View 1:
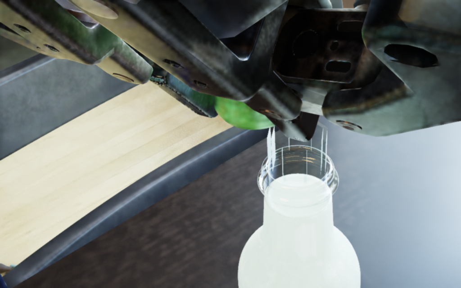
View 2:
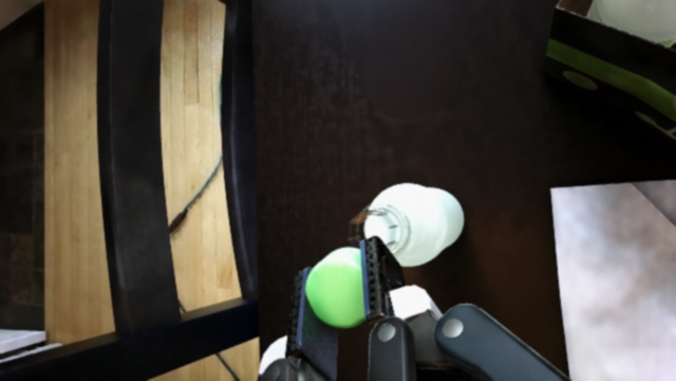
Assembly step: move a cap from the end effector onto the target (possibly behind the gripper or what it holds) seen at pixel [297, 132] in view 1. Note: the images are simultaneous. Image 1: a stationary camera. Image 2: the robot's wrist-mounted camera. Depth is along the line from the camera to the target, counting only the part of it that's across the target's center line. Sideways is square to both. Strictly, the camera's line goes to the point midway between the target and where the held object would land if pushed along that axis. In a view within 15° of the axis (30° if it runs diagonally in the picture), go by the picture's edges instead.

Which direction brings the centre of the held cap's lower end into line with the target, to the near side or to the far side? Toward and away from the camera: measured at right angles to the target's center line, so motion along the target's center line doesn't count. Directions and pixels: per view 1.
far side
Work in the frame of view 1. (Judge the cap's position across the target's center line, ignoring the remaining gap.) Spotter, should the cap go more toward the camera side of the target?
No
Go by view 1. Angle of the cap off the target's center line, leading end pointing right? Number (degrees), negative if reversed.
1
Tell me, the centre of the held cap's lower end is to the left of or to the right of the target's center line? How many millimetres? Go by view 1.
left, 12.2 mm
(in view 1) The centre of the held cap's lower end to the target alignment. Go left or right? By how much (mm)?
right, 12.2 mm
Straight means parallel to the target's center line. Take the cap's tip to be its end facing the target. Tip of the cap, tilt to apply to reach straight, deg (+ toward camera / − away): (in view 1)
9°
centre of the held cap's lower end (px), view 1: (256, 100)
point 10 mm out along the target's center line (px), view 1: (296, 107)
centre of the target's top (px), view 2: (368, 233)
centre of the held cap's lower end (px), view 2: (351, 278)
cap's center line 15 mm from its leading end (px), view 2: (340, 291)
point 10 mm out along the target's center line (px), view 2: (360, 235)
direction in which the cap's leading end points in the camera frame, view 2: [0.29, -0.09, 0.95]
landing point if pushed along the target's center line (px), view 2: (367, 270)
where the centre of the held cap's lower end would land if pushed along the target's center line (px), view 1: (259, 153)
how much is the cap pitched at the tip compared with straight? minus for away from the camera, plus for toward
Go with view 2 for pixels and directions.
-4°
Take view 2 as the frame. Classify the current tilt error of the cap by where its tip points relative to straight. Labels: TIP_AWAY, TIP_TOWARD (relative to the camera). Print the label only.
TIP_AWAY
